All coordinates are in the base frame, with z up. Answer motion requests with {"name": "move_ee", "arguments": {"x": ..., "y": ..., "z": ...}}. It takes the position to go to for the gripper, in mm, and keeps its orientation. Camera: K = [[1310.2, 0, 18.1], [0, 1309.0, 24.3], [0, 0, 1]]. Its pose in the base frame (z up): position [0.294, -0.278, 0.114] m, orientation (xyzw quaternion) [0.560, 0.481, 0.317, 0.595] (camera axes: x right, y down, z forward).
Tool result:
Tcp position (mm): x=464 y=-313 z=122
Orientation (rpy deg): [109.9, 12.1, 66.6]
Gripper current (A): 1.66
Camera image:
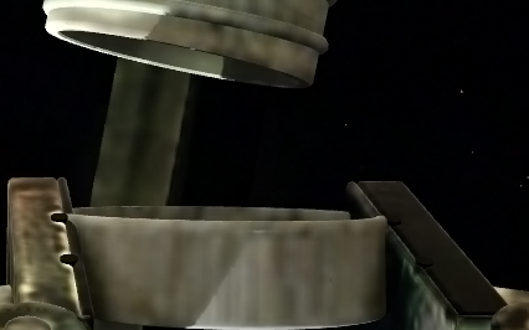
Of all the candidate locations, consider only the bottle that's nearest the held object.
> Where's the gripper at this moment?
x=464 y=-313 z=122

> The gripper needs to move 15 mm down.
{"name": "move_ee", "arguments": {"x": 464, "y": -313, "z": 107}}
